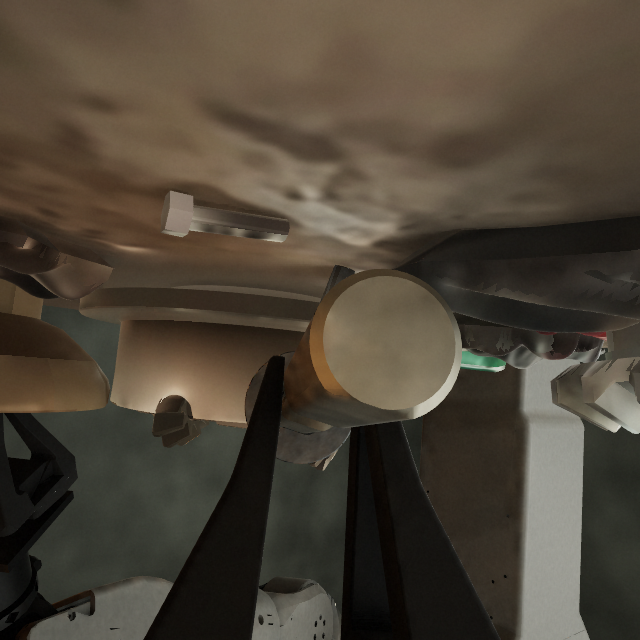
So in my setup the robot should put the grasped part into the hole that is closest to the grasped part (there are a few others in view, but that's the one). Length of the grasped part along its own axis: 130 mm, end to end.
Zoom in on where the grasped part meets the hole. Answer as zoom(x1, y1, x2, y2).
zoom(210, 330, 350, 470)
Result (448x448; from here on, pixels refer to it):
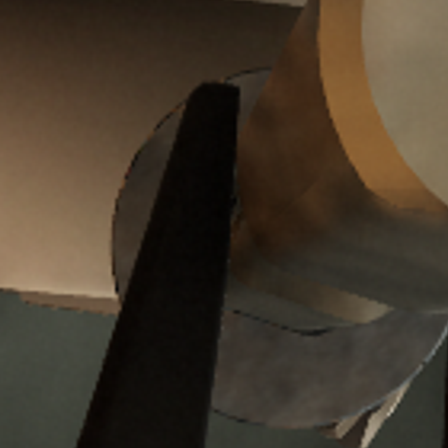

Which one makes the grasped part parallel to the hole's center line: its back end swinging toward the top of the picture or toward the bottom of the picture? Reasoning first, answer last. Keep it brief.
Leading end at [278, 247]
50 mm back along its center line: [330, 210]
If it were straight, that would be at [233, 280]
The difference has a component of 69.6 px toward the top of the picture
At about 11.77 px/mm, that's 69.6 / 11.77 = 5.9 mm
Its back end leans asin(5.9 / 50) = 7° that way, so its leading end points toward the bottom of the picture
Final answer: down

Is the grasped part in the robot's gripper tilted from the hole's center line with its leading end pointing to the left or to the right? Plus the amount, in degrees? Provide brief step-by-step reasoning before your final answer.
Leading end at [278, 247]
50 mm back along its center line: [330, 210]
If it were straight, that would be at [233, 280]
The difference has a component of 96.2 px to the right
At about 11.59 px/mm, that's 96.2 / 11.59 = 8.3 mm
Its back end leans asin(8.3 / 50) = 10° that way, so its leading end points to the left
Final answer: 10° left

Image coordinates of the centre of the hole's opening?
[288, 244]

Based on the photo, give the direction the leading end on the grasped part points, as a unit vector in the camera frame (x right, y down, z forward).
[-0.13, 0.23, 0.96]

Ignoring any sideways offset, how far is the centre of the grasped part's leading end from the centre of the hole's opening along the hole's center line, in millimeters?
Unclear from nearly end-on: probably 2 to 23 mm. A look from the side would help.

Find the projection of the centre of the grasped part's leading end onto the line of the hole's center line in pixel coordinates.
[282, 249]

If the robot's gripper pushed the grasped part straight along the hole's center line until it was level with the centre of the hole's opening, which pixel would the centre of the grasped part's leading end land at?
[284, 242]
